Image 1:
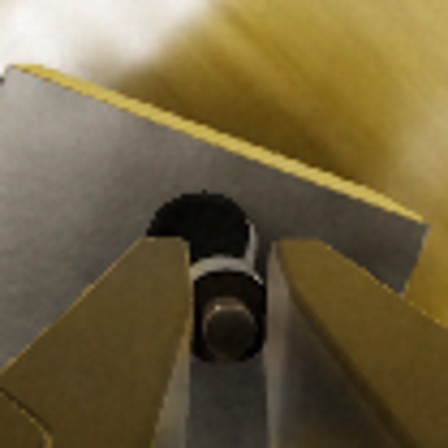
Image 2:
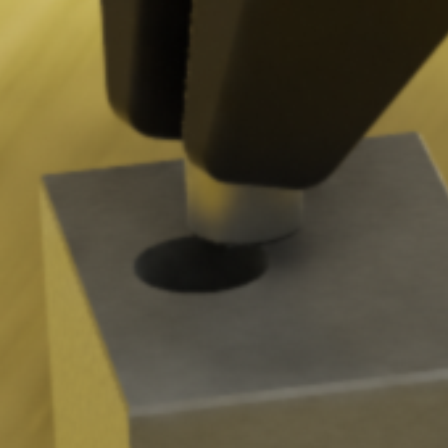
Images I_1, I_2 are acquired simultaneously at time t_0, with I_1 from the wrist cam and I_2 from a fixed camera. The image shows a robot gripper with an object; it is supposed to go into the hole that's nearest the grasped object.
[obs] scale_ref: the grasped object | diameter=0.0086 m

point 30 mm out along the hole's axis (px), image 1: [213, 307]

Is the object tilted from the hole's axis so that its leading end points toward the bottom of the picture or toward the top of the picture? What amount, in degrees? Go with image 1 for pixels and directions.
up, 1°

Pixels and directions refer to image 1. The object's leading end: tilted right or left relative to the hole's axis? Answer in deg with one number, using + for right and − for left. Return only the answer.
-1

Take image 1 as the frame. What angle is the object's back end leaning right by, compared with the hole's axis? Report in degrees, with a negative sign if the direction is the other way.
1
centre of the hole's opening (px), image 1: [200, 246]
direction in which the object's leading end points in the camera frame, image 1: [0.04, 0.06, 1.00]
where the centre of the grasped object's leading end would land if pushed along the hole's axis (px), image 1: [219, 299]

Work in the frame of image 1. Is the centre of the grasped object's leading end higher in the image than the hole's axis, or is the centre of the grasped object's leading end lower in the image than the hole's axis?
lower

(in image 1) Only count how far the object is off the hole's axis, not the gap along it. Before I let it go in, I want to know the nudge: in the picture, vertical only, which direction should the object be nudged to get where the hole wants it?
Up
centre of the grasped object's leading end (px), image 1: [219, 301]
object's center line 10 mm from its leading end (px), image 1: [227, 325]
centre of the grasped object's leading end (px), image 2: [246, 225]
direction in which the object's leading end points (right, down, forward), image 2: [0.05, 0.95, 0.32]
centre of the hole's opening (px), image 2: [201, 264]
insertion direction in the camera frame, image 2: [0.06, 0.94, 0.35]
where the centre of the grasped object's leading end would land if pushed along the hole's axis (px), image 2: [246, 238]
